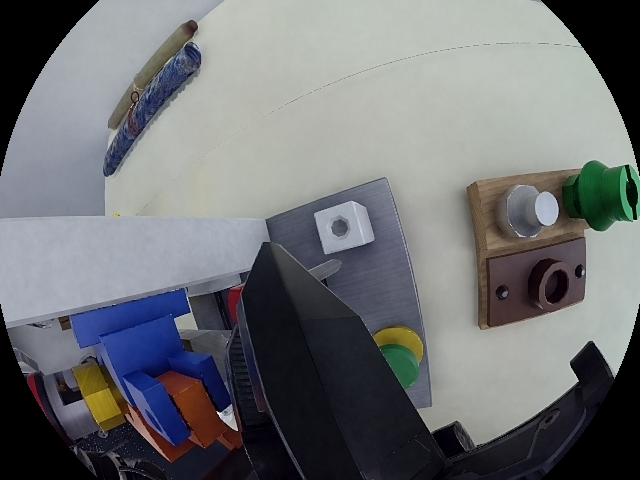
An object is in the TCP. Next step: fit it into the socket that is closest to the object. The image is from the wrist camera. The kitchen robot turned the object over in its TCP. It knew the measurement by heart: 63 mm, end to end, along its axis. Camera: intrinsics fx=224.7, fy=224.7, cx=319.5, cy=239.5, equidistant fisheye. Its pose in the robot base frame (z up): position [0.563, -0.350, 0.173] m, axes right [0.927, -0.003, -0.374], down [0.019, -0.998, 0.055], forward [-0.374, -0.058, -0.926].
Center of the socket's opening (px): (338, 228)
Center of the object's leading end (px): (339, 262)
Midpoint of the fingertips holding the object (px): (262, 275)
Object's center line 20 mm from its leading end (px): (317, 273)
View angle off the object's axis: 33 degrees
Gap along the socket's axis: 5 mm
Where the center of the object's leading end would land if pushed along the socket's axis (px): (342, 261)
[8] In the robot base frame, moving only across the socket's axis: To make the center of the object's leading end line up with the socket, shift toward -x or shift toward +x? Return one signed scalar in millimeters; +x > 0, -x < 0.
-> -2
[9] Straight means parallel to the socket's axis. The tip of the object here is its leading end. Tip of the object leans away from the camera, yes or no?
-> No
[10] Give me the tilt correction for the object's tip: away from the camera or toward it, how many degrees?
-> Away from the camera, 14°
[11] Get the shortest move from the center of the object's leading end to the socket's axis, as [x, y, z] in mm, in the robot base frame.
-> [-2.3, 17.8, 0.0]
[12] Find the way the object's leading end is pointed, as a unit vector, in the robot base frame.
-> [0.21, 0.12, -0.97]
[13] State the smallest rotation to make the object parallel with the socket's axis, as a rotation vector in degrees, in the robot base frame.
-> [-7, 12, 0]
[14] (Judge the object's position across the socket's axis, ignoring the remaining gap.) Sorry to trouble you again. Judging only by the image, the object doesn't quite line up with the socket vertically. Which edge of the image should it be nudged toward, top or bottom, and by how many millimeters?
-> Top, 18 mm
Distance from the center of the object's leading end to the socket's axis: 18 mm
